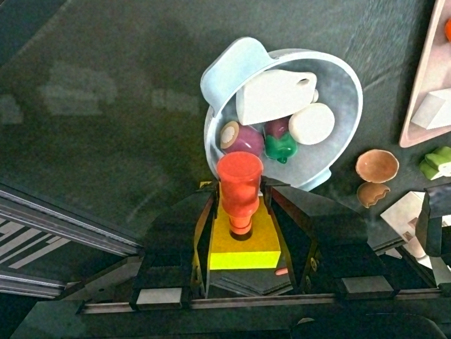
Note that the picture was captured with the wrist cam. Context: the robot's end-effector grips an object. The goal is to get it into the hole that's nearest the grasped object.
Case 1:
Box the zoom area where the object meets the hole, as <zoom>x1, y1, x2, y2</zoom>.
<zoom>190, 170, 290, 270</zoom>
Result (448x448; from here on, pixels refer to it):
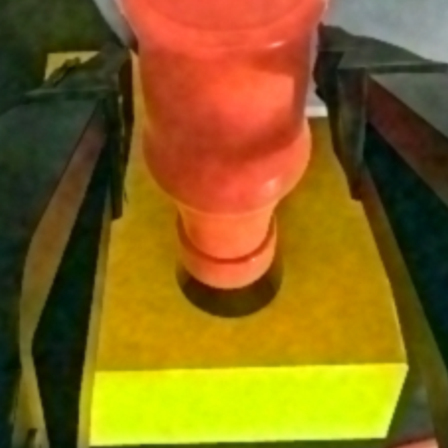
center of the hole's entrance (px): [228, 265]
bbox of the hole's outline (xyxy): [174, 218, 283, 317]
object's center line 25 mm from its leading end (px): [225, 174]
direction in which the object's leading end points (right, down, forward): [0.06, 0.75, 0.66]
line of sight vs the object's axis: 32°
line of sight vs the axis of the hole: 30°
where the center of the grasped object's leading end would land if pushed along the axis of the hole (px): [226, 257]

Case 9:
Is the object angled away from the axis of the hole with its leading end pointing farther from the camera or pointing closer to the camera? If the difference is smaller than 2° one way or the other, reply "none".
none

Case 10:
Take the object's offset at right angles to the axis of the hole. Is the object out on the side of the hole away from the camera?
Yes

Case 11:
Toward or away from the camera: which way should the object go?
Toward the camera
